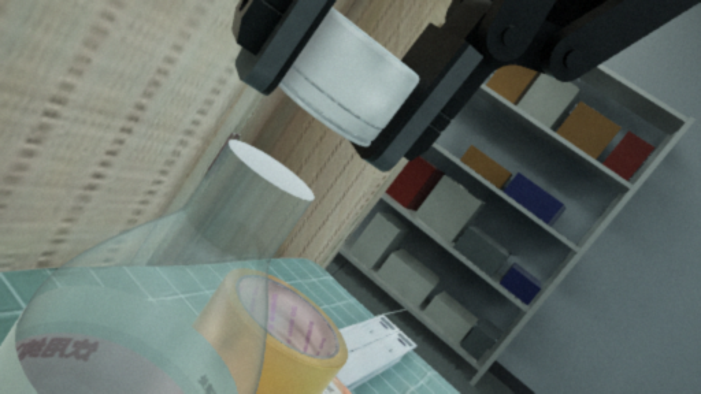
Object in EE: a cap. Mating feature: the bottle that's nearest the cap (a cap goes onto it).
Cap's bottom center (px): (319, 108)
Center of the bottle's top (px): (272, 169)
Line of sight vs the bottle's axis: 78°
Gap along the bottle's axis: 20 mm
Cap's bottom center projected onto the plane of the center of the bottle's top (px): (274, 172)
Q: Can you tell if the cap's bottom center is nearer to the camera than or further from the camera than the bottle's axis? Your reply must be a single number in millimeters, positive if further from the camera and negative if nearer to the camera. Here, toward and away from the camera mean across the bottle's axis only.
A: -1
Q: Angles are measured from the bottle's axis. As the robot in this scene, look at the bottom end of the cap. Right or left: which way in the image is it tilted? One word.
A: left
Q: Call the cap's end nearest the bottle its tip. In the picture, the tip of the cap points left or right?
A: left
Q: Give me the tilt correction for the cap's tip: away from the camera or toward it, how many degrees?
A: Toward the camera, 4°
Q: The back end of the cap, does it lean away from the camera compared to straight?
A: No
